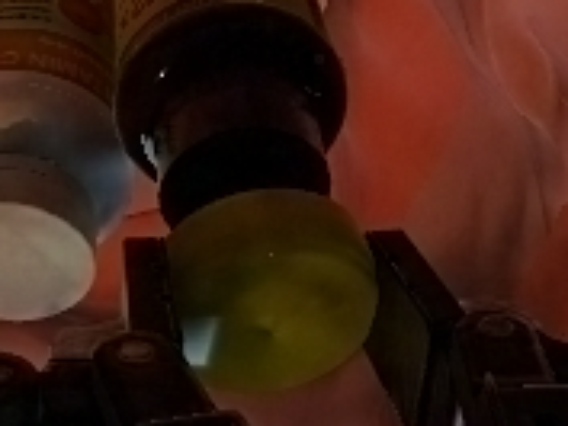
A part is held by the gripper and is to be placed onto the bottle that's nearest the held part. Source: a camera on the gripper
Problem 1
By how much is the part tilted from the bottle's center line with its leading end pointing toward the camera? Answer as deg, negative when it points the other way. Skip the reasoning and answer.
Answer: -1
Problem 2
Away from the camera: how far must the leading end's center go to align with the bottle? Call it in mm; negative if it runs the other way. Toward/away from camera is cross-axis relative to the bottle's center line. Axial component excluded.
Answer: -7
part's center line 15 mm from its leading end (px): (272, 331)
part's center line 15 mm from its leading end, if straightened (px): (267, 333)
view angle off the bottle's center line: 43°
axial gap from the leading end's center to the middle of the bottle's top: 13 mm
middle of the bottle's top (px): (245, 194)
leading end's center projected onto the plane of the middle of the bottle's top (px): (251, 221)
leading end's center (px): (258, 270)
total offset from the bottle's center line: 7 mm
